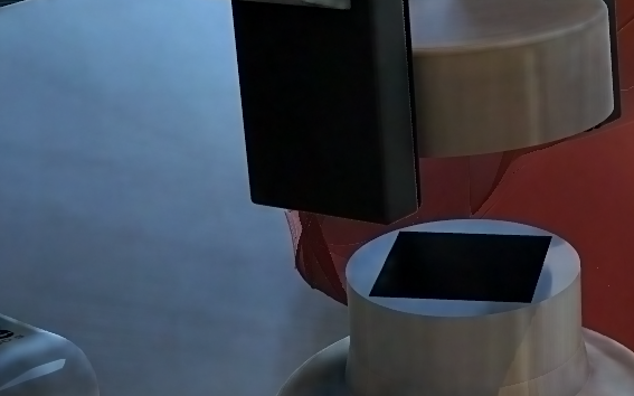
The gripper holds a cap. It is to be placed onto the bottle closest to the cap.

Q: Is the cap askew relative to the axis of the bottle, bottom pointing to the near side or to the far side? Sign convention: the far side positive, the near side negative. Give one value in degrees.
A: -6

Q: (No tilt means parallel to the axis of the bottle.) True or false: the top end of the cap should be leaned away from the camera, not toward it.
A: False

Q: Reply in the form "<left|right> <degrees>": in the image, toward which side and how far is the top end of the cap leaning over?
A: left 2

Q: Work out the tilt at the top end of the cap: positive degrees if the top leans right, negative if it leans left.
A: -2°

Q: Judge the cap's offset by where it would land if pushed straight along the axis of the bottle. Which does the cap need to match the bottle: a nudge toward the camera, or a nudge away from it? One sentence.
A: It needs a nudge away from the camera.

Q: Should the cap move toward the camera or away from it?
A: away
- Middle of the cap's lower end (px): (455, 115)
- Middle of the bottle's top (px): (462, 265)
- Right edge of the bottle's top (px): (581, 260)
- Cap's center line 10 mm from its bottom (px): (449, 36)
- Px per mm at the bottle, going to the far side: 3.1
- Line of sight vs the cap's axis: 76°
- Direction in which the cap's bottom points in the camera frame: [0.09, 0.97, 0.24]
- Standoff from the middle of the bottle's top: 23.8 mm
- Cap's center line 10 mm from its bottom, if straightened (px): (452, 39)
